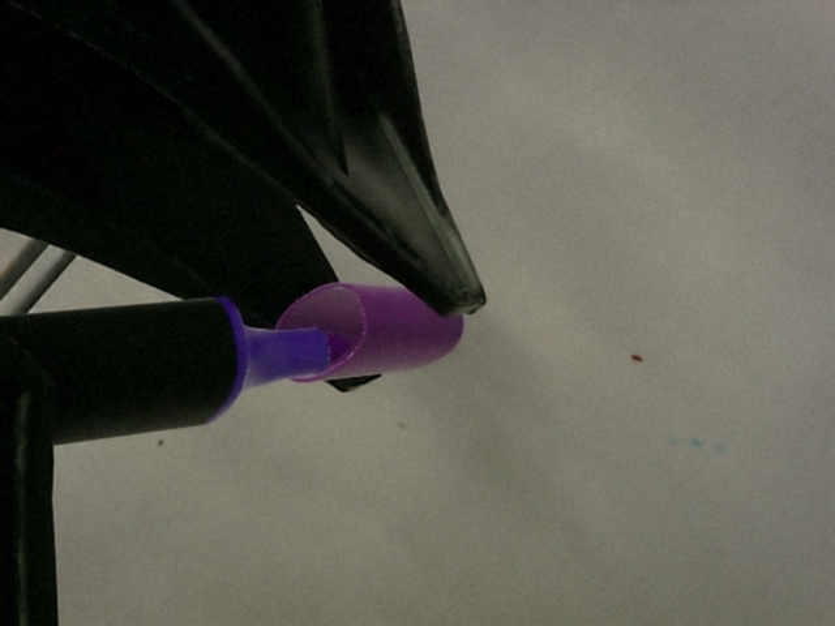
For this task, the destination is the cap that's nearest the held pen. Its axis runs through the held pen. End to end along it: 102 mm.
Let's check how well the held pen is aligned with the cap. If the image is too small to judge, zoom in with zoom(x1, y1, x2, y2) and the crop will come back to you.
zoom(200, 140, 570, 510)
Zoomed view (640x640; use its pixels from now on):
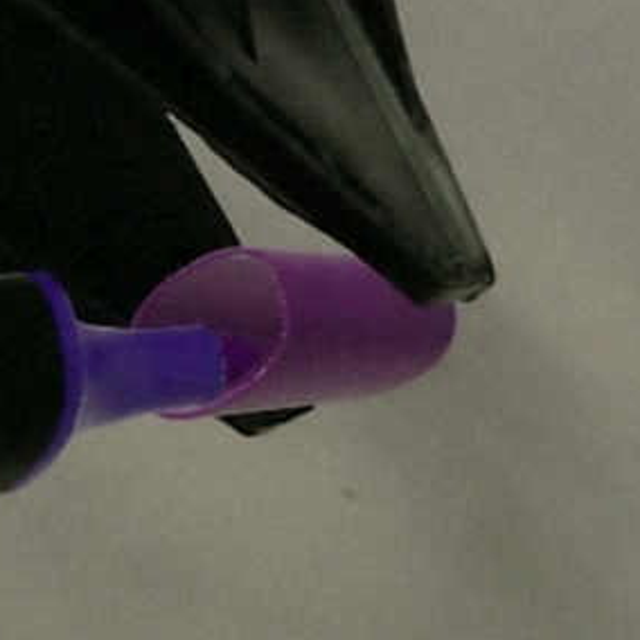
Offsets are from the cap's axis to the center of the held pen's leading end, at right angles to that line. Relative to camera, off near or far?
Near
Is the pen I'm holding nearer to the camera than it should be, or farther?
It's nearer than it should be.
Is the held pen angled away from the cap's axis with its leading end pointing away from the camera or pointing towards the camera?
towards
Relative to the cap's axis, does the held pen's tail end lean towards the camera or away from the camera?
away
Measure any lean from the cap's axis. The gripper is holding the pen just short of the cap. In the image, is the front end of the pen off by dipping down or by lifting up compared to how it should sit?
up
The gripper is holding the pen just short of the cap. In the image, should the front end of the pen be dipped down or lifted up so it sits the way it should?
down
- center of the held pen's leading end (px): (261, 359)
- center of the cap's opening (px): (202, 335)
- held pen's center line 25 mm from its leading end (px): (29, 385)
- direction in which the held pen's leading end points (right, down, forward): [0.78, -0.07, 0.62]
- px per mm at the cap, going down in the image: 9.1
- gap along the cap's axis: 3.0 mm
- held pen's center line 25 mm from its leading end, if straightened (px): (57, 368)
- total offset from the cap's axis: 12.3 mm
